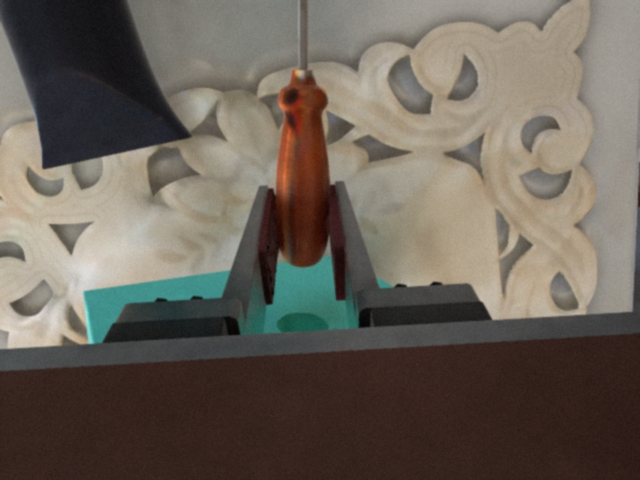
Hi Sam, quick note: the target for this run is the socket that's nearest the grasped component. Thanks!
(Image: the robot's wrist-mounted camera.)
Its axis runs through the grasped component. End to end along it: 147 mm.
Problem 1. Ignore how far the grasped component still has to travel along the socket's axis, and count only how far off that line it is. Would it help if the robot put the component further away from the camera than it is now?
Yes
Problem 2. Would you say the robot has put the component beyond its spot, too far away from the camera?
No
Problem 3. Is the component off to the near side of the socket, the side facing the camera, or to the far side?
near
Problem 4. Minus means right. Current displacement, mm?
2.1 mm
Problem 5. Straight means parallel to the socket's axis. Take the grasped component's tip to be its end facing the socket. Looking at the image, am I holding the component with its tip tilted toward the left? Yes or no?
No
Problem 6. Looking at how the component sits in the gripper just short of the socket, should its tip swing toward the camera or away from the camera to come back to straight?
Its tip should swing 5° toward the camera.
